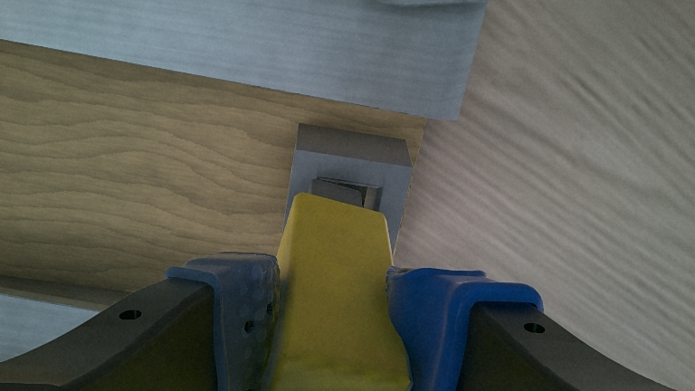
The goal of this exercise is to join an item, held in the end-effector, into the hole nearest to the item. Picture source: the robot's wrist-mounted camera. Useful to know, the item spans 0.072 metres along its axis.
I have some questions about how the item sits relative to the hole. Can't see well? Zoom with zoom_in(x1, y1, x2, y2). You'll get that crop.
zoom_in(180, 100, 410, 330)
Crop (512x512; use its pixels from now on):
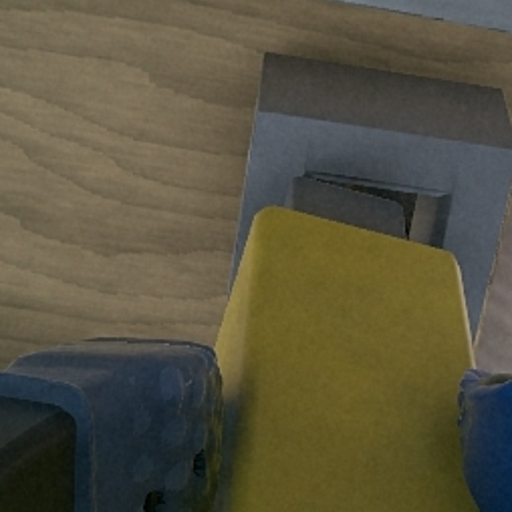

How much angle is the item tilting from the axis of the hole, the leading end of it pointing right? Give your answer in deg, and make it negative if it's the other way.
0

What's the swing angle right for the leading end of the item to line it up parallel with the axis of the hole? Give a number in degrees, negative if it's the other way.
0

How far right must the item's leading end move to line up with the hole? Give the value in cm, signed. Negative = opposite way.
0.4

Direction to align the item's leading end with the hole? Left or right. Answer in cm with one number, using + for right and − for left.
0.4

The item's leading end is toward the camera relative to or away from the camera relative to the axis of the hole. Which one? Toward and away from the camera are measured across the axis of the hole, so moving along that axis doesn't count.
Toward

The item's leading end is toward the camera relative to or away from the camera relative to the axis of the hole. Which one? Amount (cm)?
Toward, 0.3 cm

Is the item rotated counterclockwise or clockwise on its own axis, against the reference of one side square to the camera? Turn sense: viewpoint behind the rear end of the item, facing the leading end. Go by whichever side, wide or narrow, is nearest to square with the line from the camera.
Clockwise

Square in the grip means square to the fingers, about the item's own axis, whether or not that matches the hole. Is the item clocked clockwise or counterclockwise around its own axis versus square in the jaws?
Clockwise

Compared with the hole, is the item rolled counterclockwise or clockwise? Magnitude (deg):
Clockwise, 7°

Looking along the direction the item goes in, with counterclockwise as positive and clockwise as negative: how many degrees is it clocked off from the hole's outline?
-7°
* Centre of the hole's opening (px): [366, 247]
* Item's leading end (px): [332, 227]
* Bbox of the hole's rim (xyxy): [287, 175, 448, 317]
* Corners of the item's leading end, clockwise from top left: [297, 170], [395, 196], [365, 282], [270, 257]
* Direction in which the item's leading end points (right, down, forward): [-0.03, -0.43, 0.90]

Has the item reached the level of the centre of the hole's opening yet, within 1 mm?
Yes
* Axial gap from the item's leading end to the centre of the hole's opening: 0.1 cm
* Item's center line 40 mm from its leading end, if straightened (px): [330, 436]
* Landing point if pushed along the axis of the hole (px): [332, 224]
